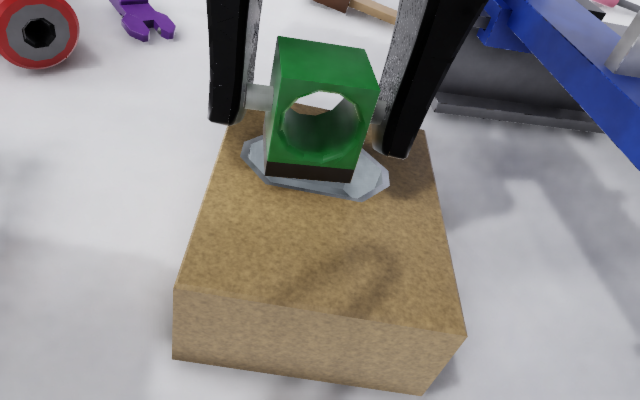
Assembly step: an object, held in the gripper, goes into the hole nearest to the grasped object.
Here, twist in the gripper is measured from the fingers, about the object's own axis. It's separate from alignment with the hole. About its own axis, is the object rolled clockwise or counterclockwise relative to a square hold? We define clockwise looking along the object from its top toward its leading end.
Counterclockwise

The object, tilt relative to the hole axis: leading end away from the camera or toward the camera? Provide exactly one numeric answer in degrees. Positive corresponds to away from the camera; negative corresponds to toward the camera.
-1

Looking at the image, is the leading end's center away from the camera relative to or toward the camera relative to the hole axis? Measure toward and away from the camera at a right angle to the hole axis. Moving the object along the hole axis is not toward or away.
Toward

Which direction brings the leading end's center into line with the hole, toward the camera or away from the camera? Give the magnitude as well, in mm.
2.8 mm away

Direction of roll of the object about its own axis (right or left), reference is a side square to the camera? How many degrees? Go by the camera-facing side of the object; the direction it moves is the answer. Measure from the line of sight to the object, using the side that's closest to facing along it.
13° right

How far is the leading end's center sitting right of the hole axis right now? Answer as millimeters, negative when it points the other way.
-3.6

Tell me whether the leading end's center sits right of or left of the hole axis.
Left
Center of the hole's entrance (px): (316, 163)
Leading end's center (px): (304, 156)
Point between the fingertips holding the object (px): (309, 132)
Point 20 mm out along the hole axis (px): (333, 101)
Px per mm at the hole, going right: 3.6
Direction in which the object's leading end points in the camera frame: [-0.21, 0.73, 0.65]
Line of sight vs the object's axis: 54°
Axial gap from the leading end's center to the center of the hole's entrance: 3.6 mm
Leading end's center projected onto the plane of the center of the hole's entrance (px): (302, 166)
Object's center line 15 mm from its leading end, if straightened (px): (316, 108)
